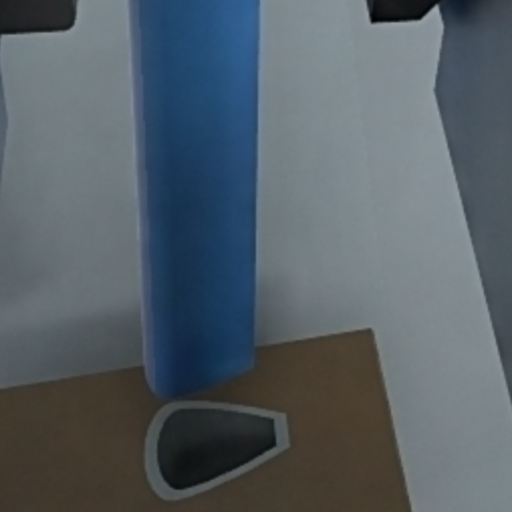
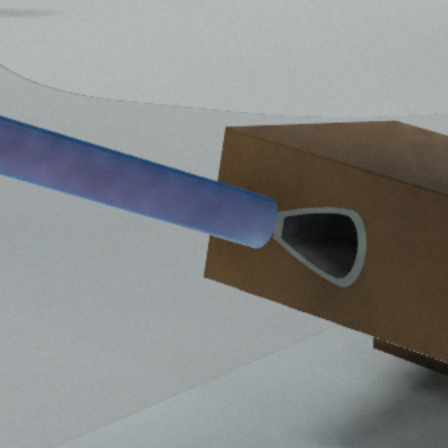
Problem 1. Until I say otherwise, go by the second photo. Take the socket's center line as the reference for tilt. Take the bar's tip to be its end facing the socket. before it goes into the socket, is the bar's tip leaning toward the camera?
yes
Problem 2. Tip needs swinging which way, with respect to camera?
Away from the camera.
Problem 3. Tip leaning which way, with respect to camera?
Toward the camera.
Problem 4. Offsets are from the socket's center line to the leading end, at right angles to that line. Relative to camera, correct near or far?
Far
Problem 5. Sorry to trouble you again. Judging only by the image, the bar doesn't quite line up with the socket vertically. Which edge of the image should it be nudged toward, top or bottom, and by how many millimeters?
Bottom, 4.2 mm
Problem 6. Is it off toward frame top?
Yes
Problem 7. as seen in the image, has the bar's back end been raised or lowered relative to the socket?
it's been raised.
